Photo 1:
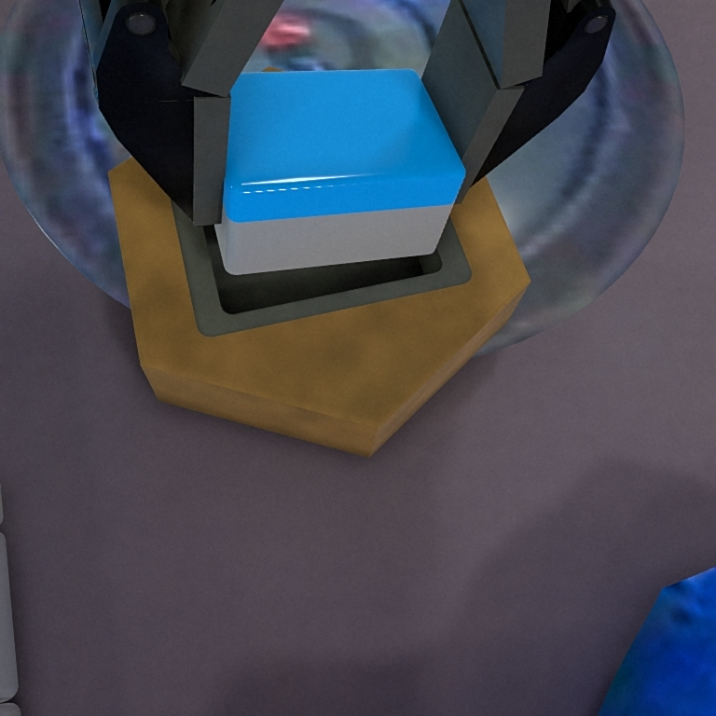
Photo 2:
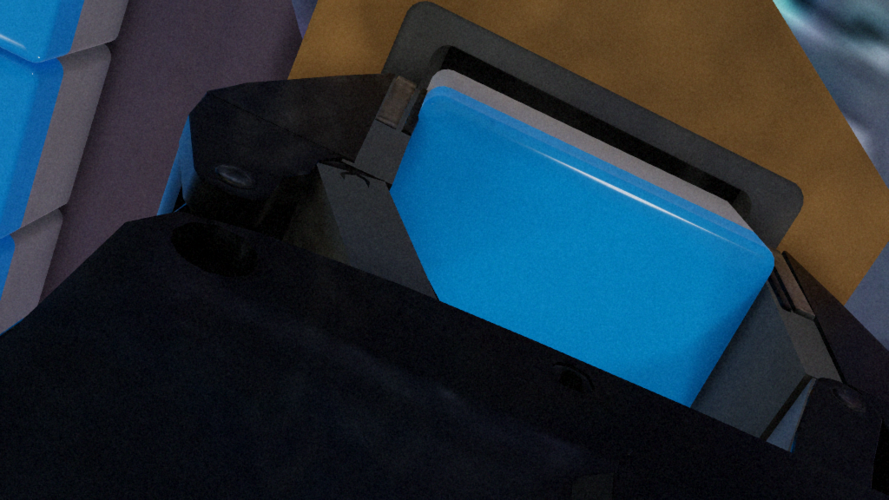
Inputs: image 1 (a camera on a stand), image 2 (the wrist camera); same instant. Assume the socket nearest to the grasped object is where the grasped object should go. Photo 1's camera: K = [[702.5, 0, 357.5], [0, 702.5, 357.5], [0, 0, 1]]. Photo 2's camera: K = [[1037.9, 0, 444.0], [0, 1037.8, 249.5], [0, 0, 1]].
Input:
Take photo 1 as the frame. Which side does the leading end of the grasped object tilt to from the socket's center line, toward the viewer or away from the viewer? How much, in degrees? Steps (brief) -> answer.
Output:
If it were straight, the grasped object would be seen about 36° from end-on
It's seen about 45° from end-on
Its back end leans 45 - 36 = 9° away from the viewer, so its leading end points toward the viewer
Answer: toward, 9°

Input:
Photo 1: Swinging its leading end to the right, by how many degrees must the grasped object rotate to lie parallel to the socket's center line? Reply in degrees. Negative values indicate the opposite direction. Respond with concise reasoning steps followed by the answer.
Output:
Leading end at (317, 210)
20 mm back along its center line: (328, 146)
If it were straight, that would be at (318, 155)
The difference has a component of 9.6 px to the right
At about 4.54 px/mm, that's 9.6 / 4.54 = 2.1 mm
Its back end leans asin(2.1 / 20) = 6° that way, so its leading end points to the left
Answer: 6

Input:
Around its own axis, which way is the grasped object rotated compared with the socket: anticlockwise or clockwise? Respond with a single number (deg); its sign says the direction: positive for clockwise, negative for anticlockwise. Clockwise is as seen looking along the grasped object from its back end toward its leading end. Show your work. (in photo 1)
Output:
Across its leading end, its midline runs from (211, 218) to (413, 202)
Matched to the socket, that would run from (212, 219) to (413, 201)
So it's rolled about 0°
Answer: 0
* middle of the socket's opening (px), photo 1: (316, 224)
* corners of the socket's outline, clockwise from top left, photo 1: (192, 179), (398, 144), (445, 270), (223, 316)
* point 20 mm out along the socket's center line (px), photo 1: (318, 172)
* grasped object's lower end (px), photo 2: (537, 237)
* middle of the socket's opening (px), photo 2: (540, 227)
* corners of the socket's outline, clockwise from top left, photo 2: (439, 39), (758, 198), (633, 400), (344, 252)
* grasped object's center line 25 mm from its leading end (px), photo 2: (545, 290)
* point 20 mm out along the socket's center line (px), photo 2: (523, 270)
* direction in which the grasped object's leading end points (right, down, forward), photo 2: [0.04, -0.30, 0.95]
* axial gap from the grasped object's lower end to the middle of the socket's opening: 5.6 mm
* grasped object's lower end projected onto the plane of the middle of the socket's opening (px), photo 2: (541, 225)
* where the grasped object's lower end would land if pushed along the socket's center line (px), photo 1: (316, 223)
